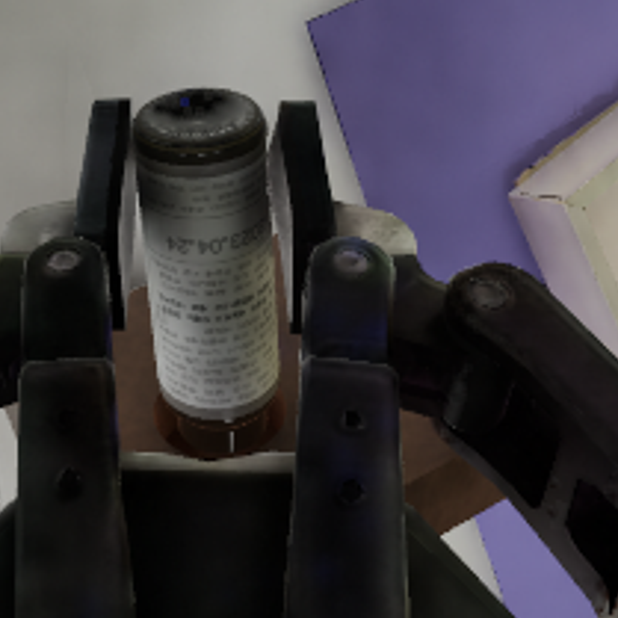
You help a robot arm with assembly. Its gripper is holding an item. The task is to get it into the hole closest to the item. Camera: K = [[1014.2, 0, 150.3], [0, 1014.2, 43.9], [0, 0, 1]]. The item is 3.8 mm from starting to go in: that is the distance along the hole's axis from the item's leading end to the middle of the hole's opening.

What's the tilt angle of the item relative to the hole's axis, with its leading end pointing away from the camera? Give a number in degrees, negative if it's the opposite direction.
0
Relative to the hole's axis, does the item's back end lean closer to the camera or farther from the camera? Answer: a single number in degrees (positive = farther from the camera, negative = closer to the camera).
0
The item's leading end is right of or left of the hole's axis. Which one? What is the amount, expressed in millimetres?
0.5 mm right
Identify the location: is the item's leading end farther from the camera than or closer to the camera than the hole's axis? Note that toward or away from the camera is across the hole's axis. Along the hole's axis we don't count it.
closer
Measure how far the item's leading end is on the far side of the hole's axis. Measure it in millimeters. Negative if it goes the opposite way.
-7.6
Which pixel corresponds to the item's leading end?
(222, 420)
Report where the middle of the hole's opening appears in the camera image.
(219, 408)
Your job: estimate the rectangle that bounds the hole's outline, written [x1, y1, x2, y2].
[153, 363, 285, 458]
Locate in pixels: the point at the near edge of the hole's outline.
(223, 458)
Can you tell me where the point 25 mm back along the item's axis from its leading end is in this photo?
(214, 320)
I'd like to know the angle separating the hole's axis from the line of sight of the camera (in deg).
47
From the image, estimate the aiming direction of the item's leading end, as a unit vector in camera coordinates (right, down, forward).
[0.09, 0.92, 0.38]
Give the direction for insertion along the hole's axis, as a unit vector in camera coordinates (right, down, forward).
[0.10, 0.92, 0.38]
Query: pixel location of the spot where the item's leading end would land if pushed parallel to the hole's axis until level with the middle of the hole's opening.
(223, 434)
